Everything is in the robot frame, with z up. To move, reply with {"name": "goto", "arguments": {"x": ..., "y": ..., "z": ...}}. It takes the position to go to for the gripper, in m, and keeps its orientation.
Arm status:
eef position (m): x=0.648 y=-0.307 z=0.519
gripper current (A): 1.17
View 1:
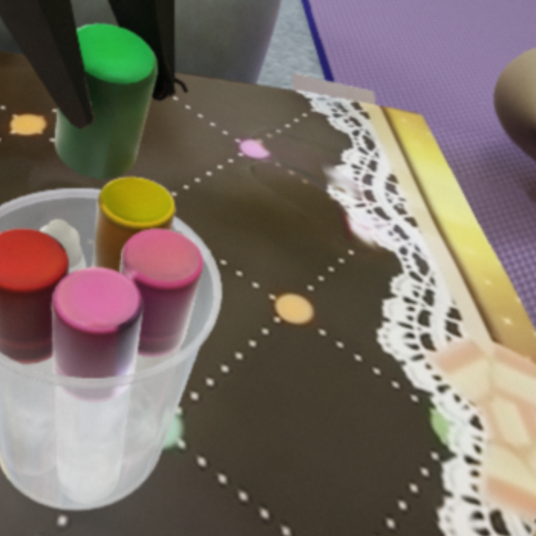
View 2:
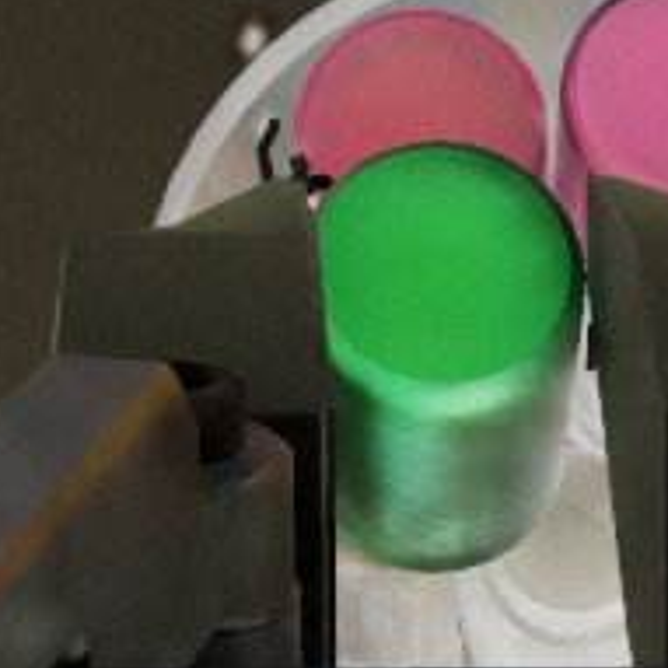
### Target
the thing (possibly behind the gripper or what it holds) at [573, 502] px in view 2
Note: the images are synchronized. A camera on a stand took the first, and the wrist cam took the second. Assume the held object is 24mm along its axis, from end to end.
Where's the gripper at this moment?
x=0.648 y=-0.307 z=0.519

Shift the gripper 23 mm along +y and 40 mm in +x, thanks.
{"name": "goto", "arguments": {"x": 0.688, "y": -0.284, "z": 0.519}}
